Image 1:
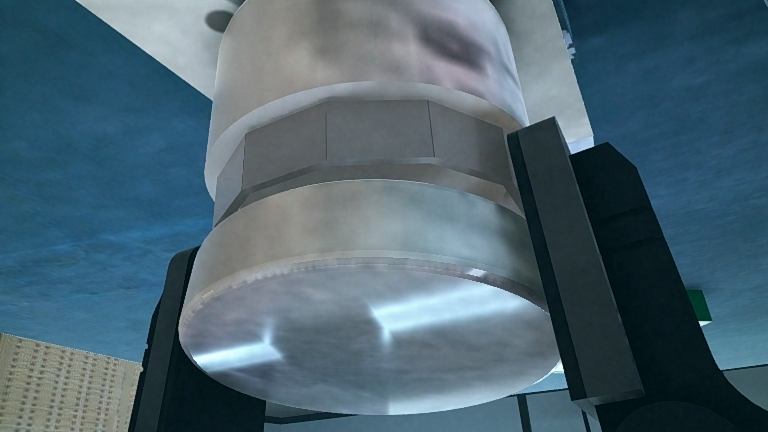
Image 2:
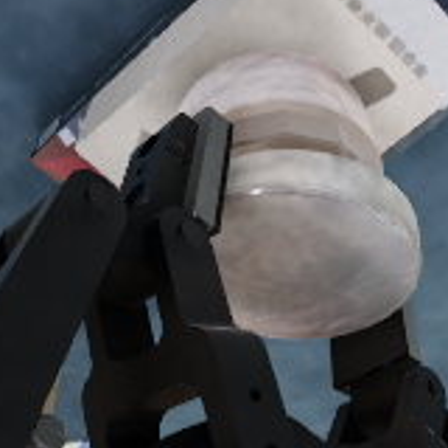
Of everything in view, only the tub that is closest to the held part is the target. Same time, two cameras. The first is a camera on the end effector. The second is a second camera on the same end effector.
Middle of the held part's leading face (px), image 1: (377,289)
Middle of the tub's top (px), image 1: (375,242)
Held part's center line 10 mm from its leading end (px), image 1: (376,346)
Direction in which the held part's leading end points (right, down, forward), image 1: [0.01, -0.81, 0.59]
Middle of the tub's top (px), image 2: (279,217)
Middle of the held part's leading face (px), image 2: (294,235)
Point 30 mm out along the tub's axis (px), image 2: (288,312)
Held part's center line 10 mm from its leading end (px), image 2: (292,268)
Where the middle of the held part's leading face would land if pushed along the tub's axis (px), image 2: (292,215)
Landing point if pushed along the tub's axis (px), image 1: (375,250)

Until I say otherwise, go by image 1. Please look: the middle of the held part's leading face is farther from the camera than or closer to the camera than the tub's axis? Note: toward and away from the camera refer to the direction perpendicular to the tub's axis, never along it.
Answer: Farther

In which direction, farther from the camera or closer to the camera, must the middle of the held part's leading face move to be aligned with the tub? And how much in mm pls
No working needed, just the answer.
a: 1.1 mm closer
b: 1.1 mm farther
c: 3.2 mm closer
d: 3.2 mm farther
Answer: c

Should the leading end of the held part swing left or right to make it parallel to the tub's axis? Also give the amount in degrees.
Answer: 3.4° left

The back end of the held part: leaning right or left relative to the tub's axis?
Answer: Left

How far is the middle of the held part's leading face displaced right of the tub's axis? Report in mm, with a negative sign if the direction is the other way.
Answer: -0.1

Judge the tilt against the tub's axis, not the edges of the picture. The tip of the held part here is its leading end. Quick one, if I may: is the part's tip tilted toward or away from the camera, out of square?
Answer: Away

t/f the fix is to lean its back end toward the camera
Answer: false
